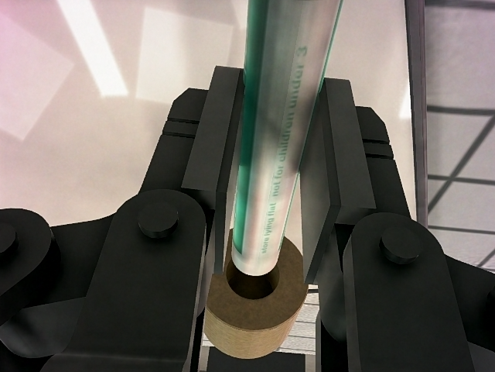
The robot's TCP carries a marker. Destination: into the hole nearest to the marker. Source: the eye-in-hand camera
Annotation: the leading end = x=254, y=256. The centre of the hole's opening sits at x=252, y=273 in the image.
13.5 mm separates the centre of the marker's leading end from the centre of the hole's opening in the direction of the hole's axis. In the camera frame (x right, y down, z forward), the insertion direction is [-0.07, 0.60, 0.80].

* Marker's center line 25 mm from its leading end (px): x=261, y=211
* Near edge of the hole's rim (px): x=248, y=299
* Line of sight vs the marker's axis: 30°
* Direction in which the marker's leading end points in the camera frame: [-0.07, 0.63, 0.77]
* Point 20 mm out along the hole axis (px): x=257, y=246
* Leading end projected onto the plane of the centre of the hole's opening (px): x=251, y=274
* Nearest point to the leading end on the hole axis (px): x=256, y=255
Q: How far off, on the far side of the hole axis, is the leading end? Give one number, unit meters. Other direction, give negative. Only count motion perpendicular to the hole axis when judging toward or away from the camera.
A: -0.0003
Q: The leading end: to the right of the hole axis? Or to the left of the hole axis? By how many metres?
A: 0.0005 m left
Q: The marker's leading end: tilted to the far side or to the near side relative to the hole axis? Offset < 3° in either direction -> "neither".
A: neither
